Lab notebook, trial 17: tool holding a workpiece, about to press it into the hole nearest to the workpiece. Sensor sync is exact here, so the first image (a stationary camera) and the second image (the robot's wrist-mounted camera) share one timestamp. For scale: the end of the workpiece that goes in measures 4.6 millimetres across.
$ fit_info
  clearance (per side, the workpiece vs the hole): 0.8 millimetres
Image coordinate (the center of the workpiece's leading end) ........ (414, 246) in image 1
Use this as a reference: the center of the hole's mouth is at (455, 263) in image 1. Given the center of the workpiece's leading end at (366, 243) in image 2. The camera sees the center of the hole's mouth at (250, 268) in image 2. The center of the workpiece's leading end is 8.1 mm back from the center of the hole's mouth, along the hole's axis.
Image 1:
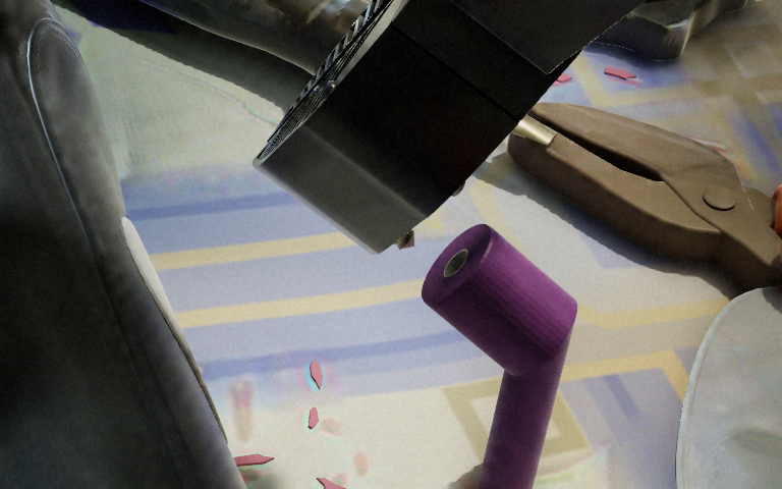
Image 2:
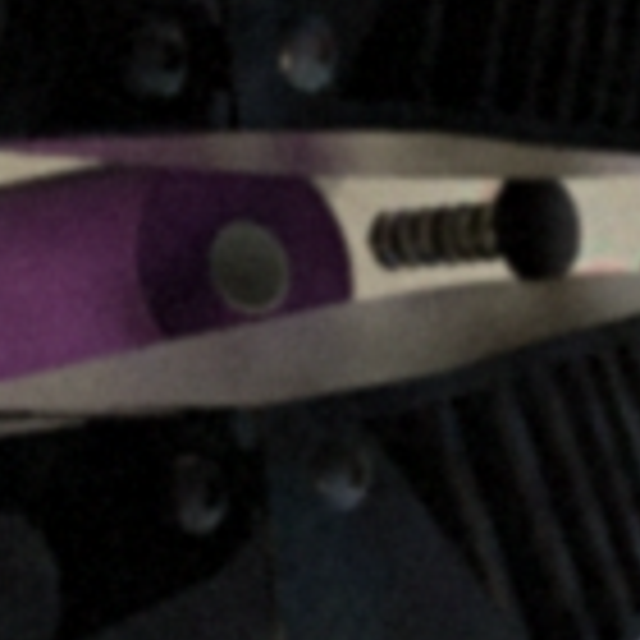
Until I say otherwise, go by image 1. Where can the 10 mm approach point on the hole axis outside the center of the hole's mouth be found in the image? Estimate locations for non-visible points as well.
(418, 231)
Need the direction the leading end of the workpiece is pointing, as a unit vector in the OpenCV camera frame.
[0.78, 0.59, 0.22]
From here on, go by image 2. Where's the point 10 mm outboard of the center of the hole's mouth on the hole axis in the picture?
(356, 248)
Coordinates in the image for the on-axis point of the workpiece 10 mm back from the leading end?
(486, 231)
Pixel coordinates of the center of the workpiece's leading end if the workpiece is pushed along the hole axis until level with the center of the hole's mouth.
(281, 258)
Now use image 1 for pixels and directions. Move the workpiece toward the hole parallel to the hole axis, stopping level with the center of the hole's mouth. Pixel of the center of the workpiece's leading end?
(445, 271)
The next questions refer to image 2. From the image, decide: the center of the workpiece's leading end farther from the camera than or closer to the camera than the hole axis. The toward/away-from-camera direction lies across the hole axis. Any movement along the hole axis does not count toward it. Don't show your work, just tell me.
Farther
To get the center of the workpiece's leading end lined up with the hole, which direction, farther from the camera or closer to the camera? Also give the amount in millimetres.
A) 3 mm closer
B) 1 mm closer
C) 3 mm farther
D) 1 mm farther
A
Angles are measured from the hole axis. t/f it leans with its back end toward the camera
false
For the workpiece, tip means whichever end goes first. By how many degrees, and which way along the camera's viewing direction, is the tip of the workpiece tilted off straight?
6° toward the camera
